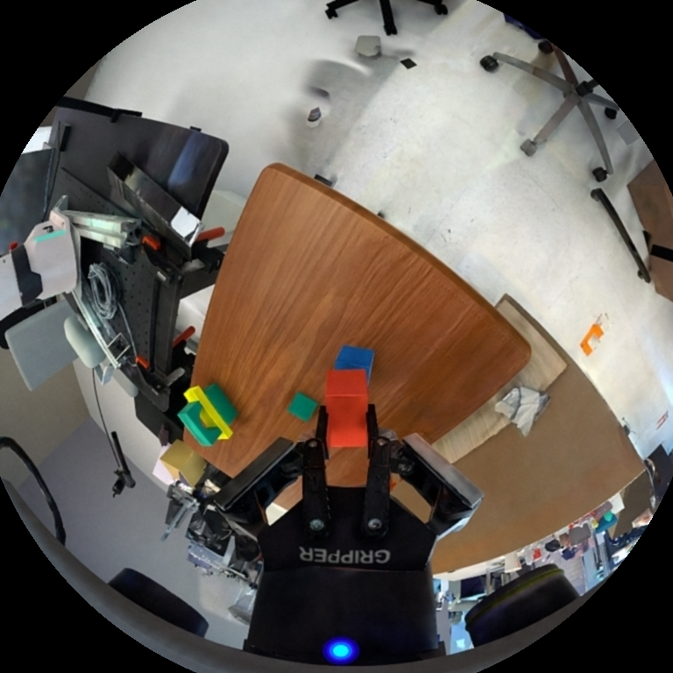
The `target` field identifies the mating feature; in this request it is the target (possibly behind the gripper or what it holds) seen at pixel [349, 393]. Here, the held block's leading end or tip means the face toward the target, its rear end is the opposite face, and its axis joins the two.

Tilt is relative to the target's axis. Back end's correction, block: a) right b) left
b
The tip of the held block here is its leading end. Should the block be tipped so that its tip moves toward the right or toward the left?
Its tip should move toward the right.
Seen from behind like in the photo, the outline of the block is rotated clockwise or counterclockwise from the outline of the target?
counterclockwise
